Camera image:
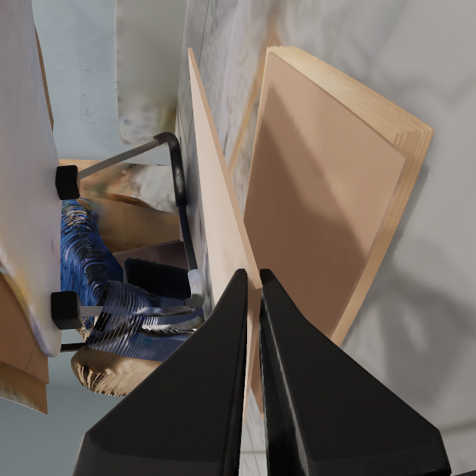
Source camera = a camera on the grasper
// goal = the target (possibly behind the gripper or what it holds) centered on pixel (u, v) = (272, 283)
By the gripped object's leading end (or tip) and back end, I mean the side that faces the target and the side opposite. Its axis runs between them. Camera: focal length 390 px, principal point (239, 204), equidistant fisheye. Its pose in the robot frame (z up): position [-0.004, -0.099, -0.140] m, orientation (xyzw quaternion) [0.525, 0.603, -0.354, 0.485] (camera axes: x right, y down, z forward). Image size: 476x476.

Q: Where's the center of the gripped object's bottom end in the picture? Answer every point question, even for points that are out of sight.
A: (224, 292)

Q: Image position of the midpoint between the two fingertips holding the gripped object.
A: (253, 284)

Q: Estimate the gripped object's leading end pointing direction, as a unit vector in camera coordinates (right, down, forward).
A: [0.98, -0.17, 0.14]

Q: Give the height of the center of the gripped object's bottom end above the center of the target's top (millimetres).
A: 32.2 mm

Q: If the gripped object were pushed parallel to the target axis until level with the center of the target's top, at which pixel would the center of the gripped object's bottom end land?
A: (272, 285)

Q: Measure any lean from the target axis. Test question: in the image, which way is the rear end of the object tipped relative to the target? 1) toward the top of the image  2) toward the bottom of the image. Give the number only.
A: 2

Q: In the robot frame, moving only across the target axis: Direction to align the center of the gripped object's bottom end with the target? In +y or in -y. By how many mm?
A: +y, 0.3 mm

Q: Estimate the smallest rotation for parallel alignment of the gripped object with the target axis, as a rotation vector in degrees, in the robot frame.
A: [-7, -7, 0]

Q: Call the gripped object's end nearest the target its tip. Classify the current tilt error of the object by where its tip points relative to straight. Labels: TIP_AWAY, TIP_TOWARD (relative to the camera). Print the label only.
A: TIP_TOWARD

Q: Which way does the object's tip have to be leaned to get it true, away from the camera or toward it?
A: Away

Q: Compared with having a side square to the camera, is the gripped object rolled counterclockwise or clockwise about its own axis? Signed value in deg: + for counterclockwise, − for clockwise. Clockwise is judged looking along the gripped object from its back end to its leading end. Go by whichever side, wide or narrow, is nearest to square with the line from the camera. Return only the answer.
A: 26.4

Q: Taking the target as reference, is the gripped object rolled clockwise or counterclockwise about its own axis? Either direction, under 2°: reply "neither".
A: clockwise

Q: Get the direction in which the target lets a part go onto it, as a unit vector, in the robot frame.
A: [0.00, 0.00, -1.00]
